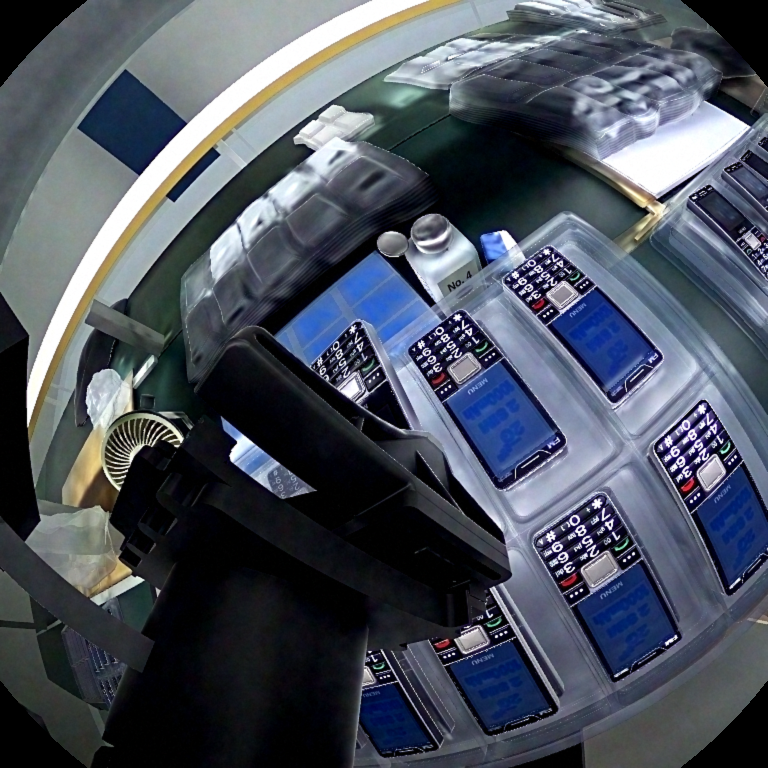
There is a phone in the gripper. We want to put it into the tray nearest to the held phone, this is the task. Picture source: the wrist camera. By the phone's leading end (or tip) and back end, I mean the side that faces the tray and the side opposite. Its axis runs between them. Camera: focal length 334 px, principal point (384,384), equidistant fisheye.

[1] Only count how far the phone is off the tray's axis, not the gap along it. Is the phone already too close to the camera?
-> No
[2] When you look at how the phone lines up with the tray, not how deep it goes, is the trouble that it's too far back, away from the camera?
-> Yes
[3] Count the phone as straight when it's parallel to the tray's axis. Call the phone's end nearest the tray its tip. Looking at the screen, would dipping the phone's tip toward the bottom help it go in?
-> Yes
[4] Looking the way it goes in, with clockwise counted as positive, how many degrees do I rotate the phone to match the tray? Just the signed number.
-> -4.2
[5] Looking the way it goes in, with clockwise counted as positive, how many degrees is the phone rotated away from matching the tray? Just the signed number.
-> +4.2
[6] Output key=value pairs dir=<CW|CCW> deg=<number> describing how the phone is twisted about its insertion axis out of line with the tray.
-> dir=CW deg=4.2
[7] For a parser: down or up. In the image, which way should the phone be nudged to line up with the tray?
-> down
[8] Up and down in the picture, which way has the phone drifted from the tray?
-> Up
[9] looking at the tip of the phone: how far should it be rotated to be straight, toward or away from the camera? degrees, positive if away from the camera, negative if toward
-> +11.2°
